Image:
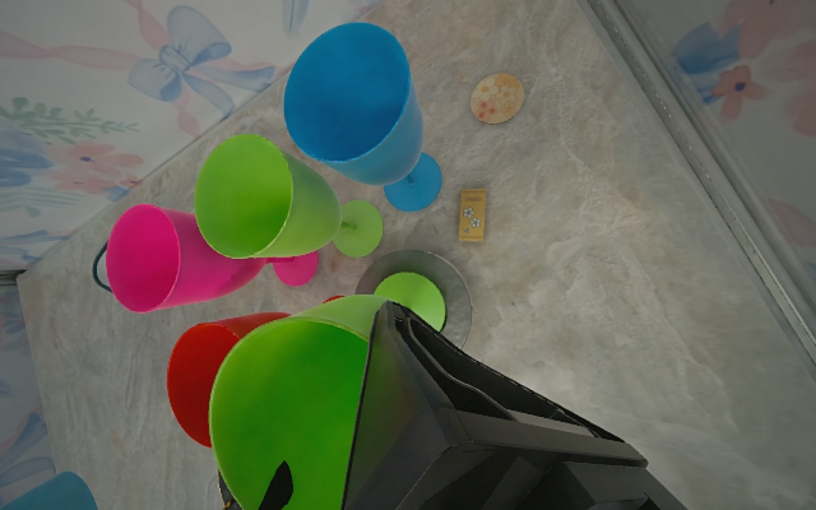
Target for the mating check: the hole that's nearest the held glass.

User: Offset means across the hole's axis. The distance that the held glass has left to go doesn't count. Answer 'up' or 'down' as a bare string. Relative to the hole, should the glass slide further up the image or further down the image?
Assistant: down

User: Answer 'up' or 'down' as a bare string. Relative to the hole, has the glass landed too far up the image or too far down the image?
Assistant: up

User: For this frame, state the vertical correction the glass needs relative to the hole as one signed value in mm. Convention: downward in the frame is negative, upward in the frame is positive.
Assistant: -4.1 mm

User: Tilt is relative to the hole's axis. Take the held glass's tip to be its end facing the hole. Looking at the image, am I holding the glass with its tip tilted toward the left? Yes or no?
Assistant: Yes

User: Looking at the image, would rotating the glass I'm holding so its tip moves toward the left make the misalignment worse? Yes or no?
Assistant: Yes

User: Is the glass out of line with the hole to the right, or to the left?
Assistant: right

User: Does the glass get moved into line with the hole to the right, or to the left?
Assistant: left

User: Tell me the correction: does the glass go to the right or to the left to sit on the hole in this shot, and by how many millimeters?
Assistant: To the left, 2.3 millimeters

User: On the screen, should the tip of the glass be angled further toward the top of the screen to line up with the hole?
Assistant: No

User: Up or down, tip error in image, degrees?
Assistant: Up 4°

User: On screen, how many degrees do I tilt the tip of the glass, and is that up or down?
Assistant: 4°, down
